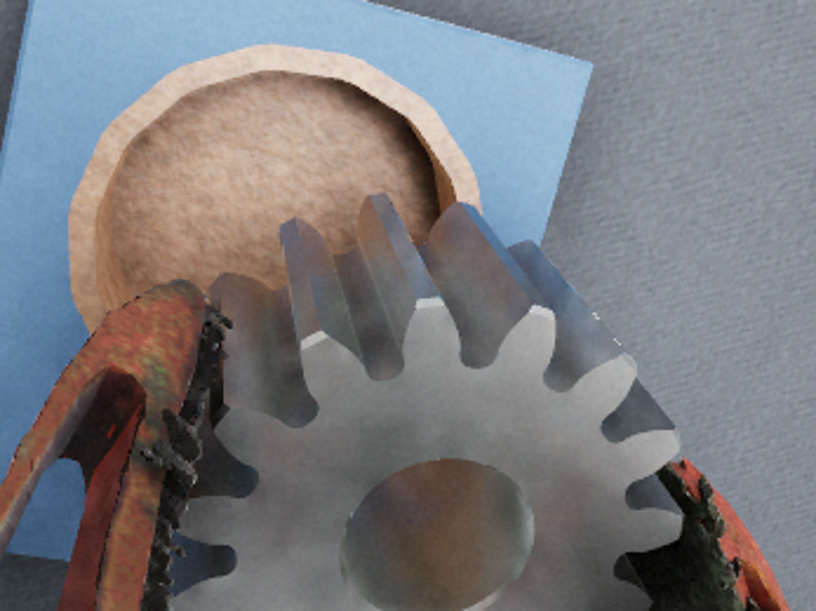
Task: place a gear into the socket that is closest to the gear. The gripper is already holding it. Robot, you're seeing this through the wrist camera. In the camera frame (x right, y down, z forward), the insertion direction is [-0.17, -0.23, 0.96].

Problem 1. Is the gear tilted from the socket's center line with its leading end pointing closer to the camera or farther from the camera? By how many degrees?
6° closer
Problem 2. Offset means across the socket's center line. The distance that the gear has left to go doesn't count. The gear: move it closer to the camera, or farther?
Closer
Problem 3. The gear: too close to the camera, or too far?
Too far
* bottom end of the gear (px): (386, 388)
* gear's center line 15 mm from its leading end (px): (414, 472)
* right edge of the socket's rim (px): (461, 213)
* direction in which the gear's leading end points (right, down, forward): [-0.20, -0.33, 0.92]
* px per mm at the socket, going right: 8.6
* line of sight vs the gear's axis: 31°
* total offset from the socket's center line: 13.1 mm
